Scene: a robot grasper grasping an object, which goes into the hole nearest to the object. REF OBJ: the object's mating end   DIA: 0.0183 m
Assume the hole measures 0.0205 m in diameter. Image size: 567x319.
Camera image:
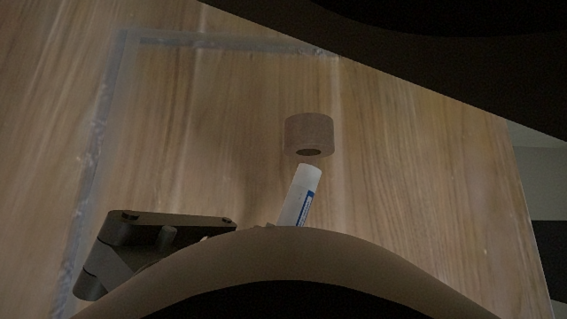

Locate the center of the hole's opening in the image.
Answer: (308, 152)

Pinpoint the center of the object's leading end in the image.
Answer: (310, 168)

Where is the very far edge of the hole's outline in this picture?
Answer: (308, 155)

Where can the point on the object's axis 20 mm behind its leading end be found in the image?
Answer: (301, 193)

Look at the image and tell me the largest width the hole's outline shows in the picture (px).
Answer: 25 px

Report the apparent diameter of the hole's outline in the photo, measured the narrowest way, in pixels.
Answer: 7 px

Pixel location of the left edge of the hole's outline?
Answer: (295, 152)

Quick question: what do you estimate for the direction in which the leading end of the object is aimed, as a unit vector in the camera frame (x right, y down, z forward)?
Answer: [0.36, -0.90, 0.26]

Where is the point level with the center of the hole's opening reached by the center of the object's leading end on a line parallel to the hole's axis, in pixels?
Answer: (310, 148)

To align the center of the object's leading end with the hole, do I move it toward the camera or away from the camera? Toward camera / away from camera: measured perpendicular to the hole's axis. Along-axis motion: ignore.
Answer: Away

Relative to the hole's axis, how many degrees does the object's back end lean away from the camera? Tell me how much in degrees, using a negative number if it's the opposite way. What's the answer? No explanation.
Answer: -3
